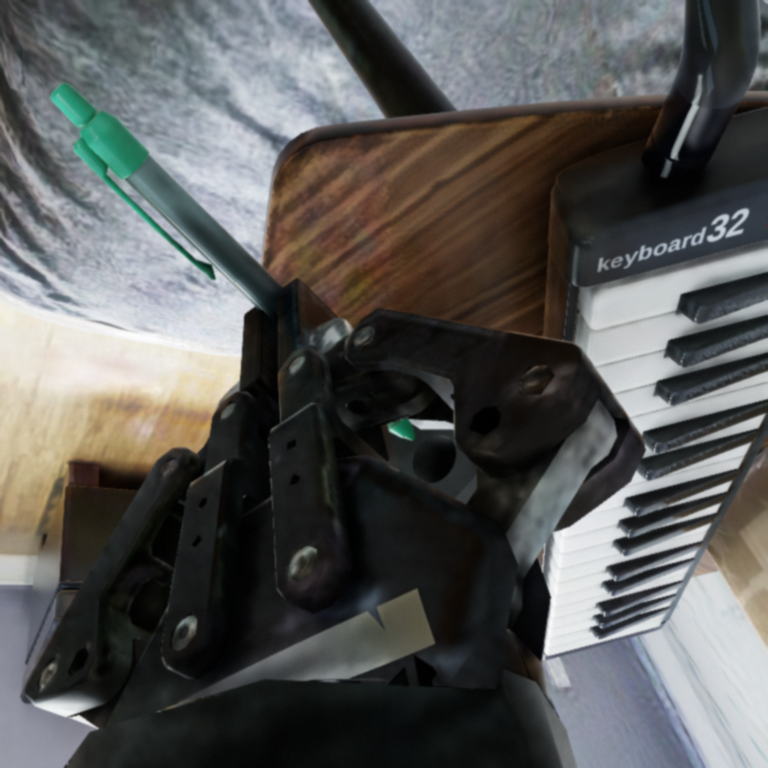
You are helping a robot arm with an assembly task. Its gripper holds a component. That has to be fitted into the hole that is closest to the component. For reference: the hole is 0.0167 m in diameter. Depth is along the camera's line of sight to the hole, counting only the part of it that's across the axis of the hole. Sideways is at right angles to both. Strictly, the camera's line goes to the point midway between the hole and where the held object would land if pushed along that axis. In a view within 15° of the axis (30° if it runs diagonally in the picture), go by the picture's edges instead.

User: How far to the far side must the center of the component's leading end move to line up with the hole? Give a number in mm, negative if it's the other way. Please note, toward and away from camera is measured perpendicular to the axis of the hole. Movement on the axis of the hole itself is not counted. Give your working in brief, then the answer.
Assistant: Leading end at (413, 438), hole at (433, 458)
Gap along the axis ≈ 3.2 mm
Pushed straight in, it lands at (418, 441)
Its miss has a component of 22.2 px to the far side
Scale that way ≈ 2.32 px/mm
Offset = 22.2 / 2.32 = 9.6 mm
Final answer: -9.6
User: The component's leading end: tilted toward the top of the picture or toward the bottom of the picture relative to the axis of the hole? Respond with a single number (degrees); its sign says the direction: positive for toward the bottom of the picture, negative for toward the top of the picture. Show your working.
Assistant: Leading end at (413, 438)
50 mm back along its center line: (317, 344)
If it were straight, that would be at (315, 374)
The difference has a component of 26.7 px toward the top of the picture
At about 3.47 px/mm, that's 26.7 / 3.47 = 7.7 mm
Its rear end leans asin(7.7 / 50) = 9° that way, so its leading end points toward the bottom of the picture
Final answer: 9
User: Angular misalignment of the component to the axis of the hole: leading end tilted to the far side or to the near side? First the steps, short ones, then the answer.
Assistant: Leading end at (413, 438)
50 mm back along its center line: (317, 344)
If it were straight, that would be at (315, 374)
The difference has a component of 17.9 px to the far side
At about 2.17 px/mm, that's 17.9 / 2.17 = 8.2 mm
Its rear end leans asin(8.2 / 50) = 9° that way, so its leading end points to the near side
Final answer: near side
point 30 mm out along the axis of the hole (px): (380, 424)
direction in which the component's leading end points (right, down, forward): [0.58, 0.59, 0.55]
